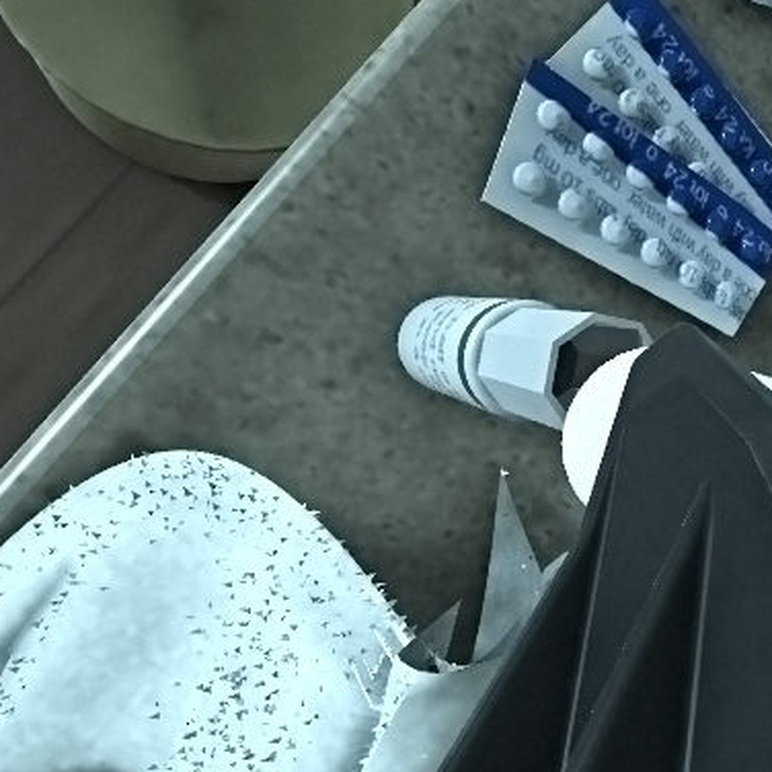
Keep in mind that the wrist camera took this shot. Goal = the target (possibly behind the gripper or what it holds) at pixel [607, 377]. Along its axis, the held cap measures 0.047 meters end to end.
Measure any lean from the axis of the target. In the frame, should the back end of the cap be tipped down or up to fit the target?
up

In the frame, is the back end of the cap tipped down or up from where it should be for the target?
down

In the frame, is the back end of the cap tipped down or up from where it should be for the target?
down

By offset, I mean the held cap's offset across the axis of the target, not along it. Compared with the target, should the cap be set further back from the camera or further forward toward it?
Further back

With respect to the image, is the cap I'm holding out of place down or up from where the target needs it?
down

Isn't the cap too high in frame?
No
